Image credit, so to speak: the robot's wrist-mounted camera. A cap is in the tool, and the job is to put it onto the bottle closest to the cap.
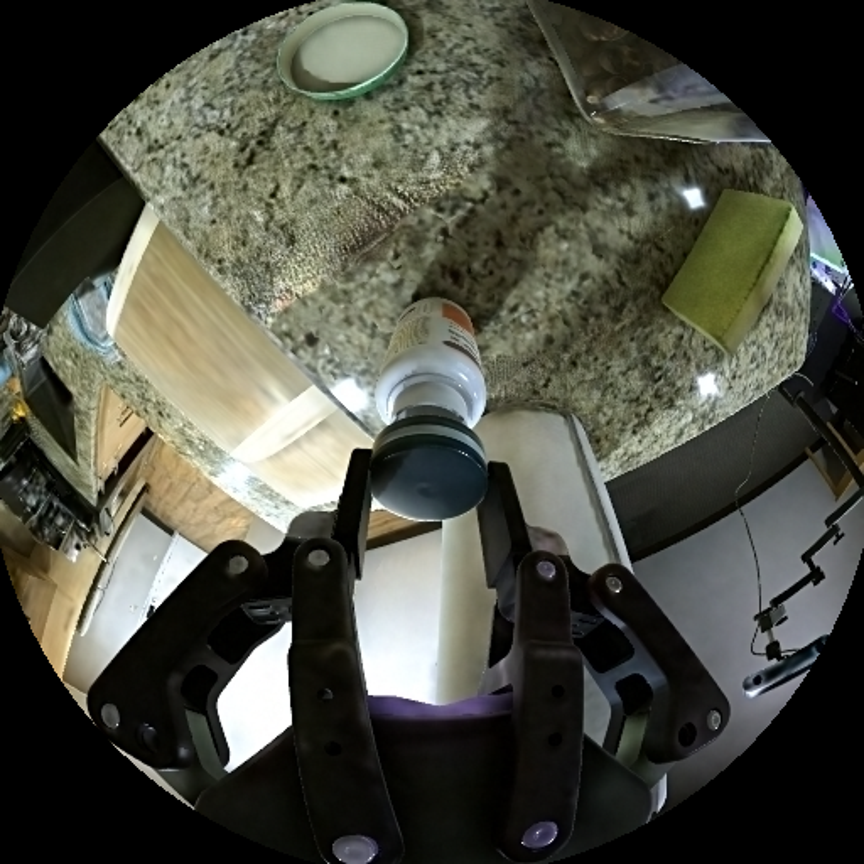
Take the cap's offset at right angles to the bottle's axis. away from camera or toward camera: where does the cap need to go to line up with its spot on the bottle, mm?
away from camera, 1.6 mm

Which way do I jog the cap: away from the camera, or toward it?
away
